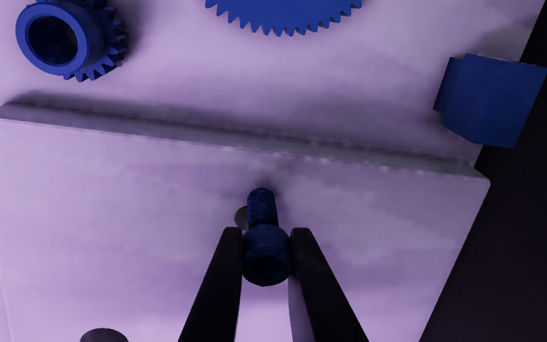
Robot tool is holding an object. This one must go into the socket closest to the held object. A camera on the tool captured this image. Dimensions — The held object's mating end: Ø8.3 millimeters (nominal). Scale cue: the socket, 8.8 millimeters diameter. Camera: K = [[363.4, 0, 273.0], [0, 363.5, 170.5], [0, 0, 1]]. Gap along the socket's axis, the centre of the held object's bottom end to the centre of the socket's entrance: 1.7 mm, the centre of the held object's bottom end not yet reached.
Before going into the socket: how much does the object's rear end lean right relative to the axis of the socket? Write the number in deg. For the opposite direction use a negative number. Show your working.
Leading end at (260, 198)
20 mm back along its center line: (264, 242)
If it were straight, that would be at (265, 237)
The difference has a component of 1.4 px left
At about 4.01 px/mm, that's 1.4 / 4.01 = 0.3 mm
Its rear end leans asin(0.3 / 20) = 1° that way, so its leading end points right
Final answer: -1
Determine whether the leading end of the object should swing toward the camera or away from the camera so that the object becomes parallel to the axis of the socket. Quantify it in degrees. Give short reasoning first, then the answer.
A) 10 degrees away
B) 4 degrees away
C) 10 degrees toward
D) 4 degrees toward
Leading end at (260, 198)
20 mm back along its center line: (264, 242)
If it were straight, that would be at (265, 237)
The difference has a component of 4.9 px away from the camera
At about 3.31 px/mm, that's 4.9 / 3.31 = 1.5 mm
Its rear end leans asin(1.5 / 20) = 4° that way, so its leading end points toward the camera
Final answer: B
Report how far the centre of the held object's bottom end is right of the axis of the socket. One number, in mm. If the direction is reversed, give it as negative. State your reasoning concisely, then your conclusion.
Leading end at (260, 198), socket at (249, 218)
Gap along the axis ≈ 1.7 mm
Pushed straight in, it lands at (260, 195)
Its miss has a component of 13.0 px right
Scale that way ≈ 3.27 px/mm
Offset = 13.0 / 3.27 = 4.0 mm
Final answer: 4.0
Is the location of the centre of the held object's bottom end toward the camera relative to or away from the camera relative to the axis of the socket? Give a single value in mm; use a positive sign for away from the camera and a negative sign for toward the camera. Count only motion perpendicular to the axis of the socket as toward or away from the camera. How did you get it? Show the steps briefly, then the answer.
Leading end at (260, 198), socket at (249, 218)
Gap along the axis ≈ 1.7 mm
Pushed straight in, it lands at (260, 195)
Its miss has a component of 21.5 px toward the camera
Scale that way ≈ 2.82 px/mm
Offset = 21.5 / 2.82 = 7.6 mm
Final answer: -7.6
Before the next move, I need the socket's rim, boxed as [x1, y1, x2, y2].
[234, 205, 263, 230]
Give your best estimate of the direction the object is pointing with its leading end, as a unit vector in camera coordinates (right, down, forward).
[-0.08, -0.49, 0.87]
